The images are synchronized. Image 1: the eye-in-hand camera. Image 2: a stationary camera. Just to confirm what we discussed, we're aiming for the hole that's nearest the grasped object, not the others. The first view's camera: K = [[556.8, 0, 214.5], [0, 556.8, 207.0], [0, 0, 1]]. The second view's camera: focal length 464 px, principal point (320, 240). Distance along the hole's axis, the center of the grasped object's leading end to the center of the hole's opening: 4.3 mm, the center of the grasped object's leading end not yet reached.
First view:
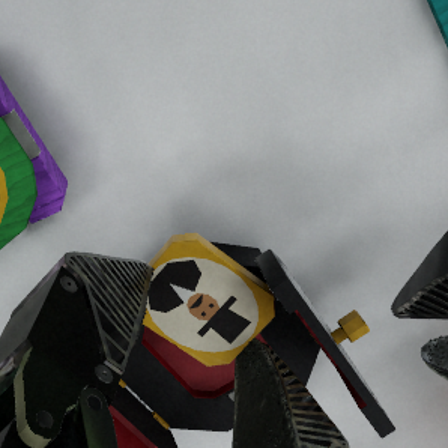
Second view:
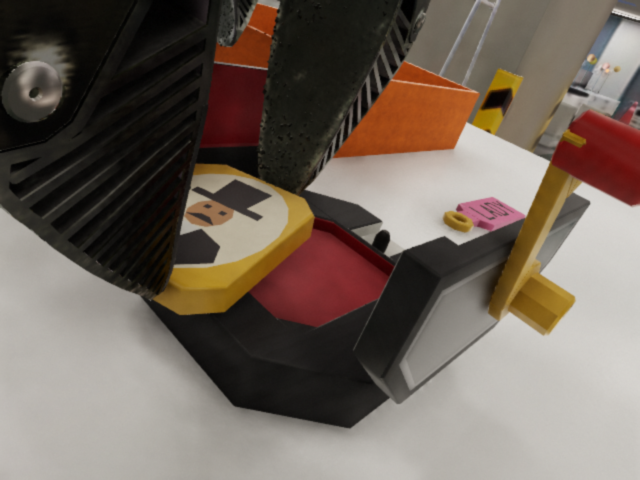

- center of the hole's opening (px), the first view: (209, 348)
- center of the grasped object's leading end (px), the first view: (201, 296)
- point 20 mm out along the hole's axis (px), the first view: (215, 385)
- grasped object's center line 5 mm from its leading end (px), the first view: (202, 303)
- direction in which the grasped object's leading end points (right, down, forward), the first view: [-0.07, -0.34, 0.94]
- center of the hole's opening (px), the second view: (311, 259)
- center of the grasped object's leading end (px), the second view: (206, 238)
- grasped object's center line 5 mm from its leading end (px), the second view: (208, 220)
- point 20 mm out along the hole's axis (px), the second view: (334, 195)
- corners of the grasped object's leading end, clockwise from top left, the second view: (62, 249), (208, 178), (320, 229), (204, 331)
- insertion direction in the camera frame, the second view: [-0.30, 0.83, 0.47]
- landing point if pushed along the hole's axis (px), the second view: (203, 252)
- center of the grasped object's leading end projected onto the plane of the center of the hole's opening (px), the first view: (200, 289)
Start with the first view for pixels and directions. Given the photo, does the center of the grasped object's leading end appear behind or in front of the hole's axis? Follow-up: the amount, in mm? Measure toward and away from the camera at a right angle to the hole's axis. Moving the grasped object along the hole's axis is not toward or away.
29.4 mm in front
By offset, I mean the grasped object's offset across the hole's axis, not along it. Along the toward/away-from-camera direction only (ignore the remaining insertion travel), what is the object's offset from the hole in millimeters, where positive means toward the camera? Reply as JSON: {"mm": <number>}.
{"mm": 29.4}
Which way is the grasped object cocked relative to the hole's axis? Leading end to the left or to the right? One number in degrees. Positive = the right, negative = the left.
+2
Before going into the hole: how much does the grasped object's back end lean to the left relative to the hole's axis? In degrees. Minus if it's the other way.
+2
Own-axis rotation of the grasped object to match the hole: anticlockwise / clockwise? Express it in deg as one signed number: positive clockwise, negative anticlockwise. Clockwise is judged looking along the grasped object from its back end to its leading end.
+17
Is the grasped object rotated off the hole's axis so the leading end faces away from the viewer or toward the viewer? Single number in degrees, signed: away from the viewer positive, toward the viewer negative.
+8
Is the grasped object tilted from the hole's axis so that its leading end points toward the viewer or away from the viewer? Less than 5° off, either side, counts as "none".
away
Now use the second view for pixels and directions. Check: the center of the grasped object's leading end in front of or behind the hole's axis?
in front
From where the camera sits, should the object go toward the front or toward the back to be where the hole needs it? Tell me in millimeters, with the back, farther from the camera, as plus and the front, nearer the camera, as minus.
+11.4 mm
